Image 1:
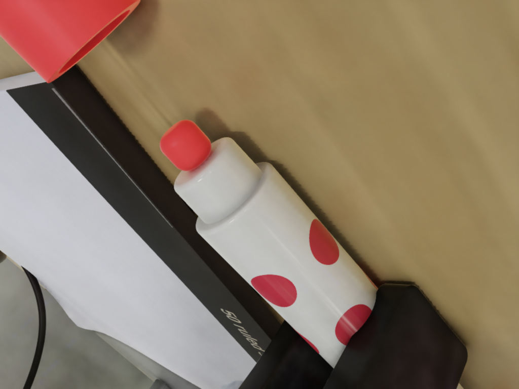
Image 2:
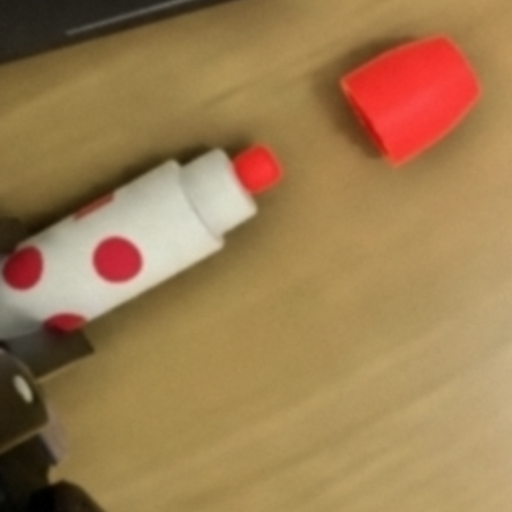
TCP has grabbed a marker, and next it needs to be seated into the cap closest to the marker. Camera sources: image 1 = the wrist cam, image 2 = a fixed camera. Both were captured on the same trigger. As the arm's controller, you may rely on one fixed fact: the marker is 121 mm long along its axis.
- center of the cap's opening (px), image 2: [367, 123]
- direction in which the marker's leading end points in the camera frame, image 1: [-0.62, -0.70, -0.35]

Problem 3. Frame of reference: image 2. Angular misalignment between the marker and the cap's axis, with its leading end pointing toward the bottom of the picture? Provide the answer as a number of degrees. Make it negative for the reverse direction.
0
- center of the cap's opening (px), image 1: [94, 41]
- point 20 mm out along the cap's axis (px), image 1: [190, 146]
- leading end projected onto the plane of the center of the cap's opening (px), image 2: [357, 108]
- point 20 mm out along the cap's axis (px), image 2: [265, 184]
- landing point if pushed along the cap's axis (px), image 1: [93, 45]
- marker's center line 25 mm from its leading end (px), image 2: [148, 230]
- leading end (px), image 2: [274, 158]
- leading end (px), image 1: [170, 129]

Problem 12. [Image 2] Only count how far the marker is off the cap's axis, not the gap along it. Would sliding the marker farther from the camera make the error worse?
Yes

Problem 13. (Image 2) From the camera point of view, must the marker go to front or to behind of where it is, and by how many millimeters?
To front, 1 mm
